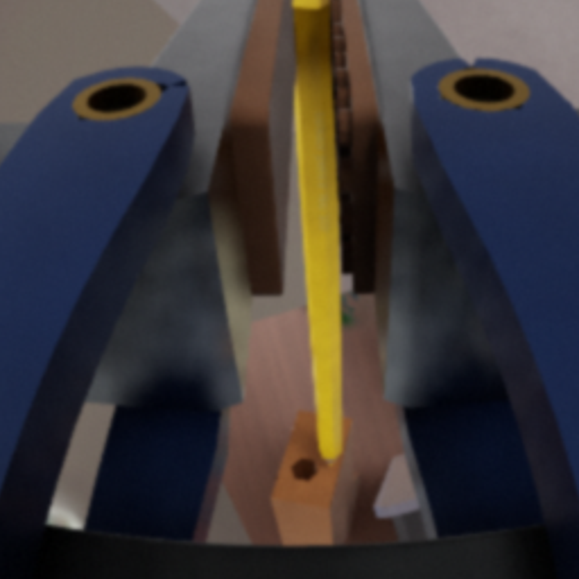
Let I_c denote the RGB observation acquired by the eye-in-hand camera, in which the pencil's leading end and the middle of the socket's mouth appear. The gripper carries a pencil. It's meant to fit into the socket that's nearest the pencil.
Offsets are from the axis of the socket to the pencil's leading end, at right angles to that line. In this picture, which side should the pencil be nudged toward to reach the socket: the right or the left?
It should be nudged toward the left.
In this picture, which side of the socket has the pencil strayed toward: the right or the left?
It has strayed toward the right.
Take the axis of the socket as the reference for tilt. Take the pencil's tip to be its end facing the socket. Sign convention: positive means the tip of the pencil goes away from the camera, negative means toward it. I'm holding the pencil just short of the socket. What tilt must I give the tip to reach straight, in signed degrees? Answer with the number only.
-4.4
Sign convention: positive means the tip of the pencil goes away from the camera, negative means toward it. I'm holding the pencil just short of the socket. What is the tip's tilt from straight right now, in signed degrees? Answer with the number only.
4.4
